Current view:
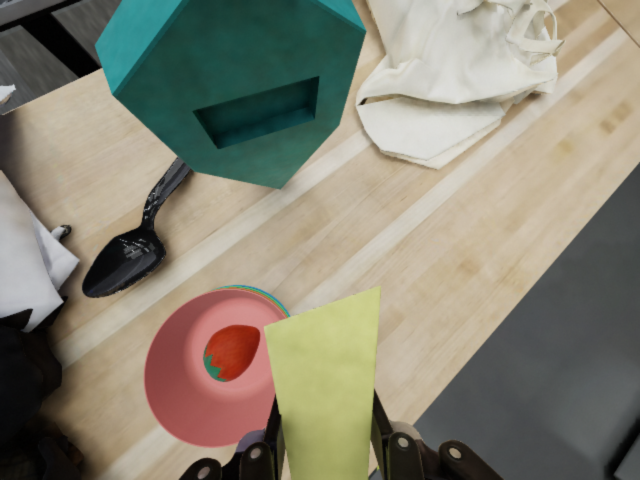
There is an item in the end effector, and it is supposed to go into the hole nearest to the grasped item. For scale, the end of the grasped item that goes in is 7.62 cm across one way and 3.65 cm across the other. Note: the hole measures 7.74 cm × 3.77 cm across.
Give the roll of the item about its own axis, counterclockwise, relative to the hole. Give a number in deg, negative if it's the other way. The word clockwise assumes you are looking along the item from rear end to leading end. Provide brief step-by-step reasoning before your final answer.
Across its leading end, its midline runs from (270, 324) to (374, 288)
Matched to the hole, that would run from (269, 324) to (373, 288)
So it's rolled about 2° counterclockwise
Answer: 2
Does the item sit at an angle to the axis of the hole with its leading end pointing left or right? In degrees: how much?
right, 4 deg
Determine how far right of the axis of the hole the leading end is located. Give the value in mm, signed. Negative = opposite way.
-12.2
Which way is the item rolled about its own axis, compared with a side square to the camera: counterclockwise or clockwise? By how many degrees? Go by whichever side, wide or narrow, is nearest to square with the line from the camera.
clockwise, 1 deg
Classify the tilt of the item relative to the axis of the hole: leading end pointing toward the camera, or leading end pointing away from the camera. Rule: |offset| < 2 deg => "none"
away
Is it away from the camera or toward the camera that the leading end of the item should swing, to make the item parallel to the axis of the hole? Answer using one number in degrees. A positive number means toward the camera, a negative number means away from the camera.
14
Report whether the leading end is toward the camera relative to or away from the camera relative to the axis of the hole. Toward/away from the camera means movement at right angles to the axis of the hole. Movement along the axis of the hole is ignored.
away
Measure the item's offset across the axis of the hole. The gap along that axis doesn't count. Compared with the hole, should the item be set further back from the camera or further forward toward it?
Further forward
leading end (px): (323, 306)
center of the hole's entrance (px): (264, 116)
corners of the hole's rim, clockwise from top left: (191, 110), (319, 75), (314, 119), (217, 149)
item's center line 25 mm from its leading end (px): (335, 344)
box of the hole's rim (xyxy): [191, 75, 319, 149]
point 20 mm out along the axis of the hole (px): (275, 142)
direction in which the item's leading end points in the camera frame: [-0.32, -0.89, 0.32]
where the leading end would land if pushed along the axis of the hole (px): (254, 136)
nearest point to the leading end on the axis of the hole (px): (342, 303)
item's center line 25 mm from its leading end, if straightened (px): (337, 340)
